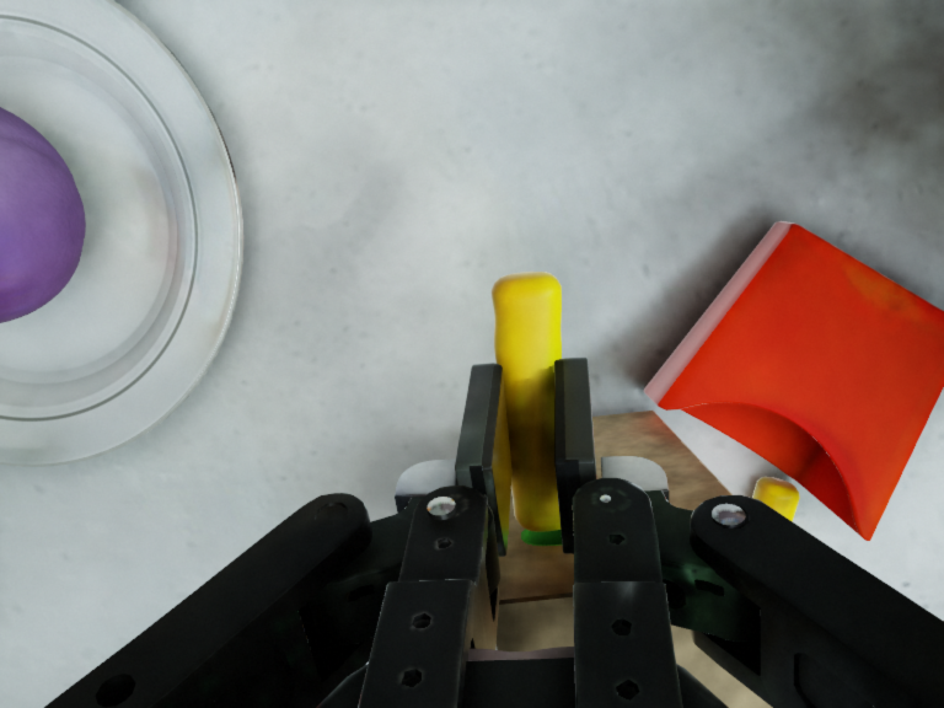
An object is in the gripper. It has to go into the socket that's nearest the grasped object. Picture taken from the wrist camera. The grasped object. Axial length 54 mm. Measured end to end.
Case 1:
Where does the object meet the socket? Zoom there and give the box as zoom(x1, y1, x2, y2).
zoom(390, 330, 680, 620)
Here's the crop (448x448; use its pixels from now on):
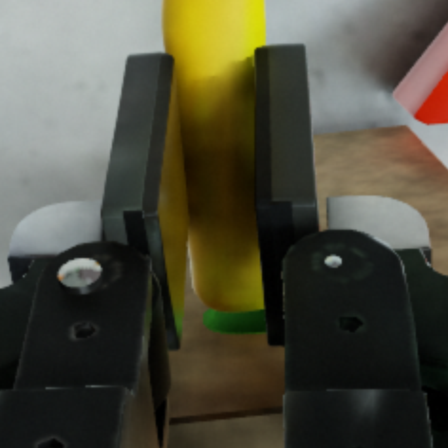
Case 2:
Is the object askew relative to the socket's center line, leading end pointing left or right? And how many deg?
0 deg
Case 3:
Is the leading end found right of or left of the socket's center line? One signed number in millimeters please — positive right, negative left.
-2.3
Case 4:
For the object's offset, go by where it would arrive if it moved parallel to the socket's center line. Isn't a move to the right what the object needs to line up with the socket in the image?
Yes
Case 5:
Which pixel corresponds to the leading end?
(243, 301)
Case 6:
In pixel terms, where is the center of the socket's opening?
(261, 314)
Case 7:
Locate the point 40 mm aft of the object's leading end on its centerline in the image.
(218, 21)
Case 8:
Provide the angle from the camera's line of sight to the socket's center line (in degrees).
68 deg
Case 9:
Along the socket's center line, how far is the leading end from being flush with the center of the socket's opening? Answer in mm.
2.3 mm
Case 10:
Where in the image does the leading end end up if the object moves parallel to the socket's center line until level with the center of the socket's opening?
(245, 317)
